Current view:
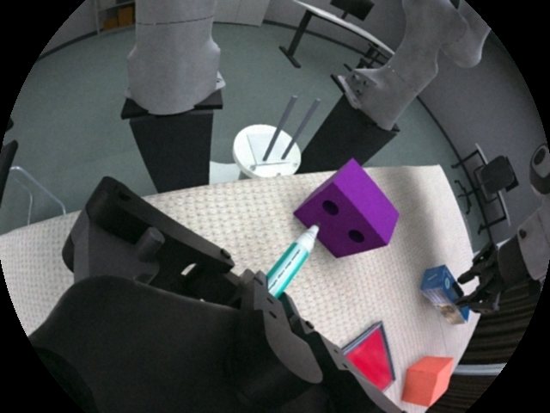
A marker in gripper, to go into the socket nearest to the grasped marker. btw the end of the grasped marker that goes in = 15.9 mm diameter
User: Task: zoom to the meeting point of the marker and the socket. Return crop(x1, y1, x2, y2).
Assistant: crop(260, 170, 380, 290)
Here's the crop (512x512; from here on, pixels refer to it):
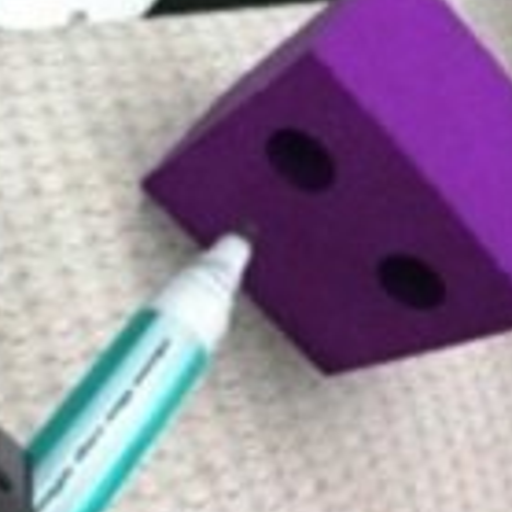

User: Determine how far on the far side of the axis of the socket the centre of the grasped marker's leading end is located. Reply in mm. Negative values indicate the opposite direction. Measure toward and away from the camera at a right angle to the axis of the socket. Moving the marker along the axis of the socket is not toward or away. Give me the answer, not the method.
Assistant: -5.0

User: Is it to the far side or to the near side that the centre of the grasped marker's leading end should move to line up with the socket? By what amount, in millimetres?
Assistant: far side, 5.0 mm

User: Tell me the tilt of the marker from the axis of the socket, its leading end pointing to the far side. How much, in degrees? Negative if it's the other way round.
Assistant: +10

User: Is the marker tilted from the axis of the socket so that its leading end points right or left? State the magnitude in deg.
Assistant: left, 2°

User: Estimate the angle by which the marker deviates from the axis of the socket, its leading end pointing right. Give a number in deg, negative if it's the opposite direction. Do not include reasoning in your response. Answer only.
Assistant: -2

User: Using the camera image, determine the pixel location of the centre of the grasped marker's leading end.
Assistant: (250, 225)

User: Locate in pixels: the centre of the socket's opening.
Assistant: (300, 161)

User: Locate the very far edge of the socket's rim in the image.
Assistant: (284, 181)

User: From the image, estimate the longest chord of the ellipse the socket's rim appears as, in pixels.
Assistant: 81 px

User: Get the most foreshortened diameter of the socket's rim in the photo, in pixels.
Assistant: 52 px

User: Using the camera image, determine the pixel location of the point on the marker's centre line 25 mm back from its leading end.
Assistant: (196, 302)

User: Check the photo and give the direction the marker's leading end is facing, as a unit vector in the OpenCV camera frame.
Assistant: [0.56, -0.53, 0.64]

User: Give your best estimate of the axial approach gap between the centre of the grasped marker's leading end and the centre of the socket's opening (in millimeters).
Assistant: 26.2 mm

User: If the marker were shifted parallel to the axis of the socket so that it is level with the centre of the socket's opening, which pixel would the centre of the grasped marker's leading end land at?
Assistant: (308, 149)

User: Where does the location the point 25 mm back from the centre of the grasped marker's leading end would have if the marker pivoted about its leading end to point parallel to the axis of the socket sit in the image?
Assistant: (184, 309)

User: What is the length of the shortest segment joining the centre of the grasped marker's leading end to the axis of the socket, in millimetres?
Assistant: 5.0 mm
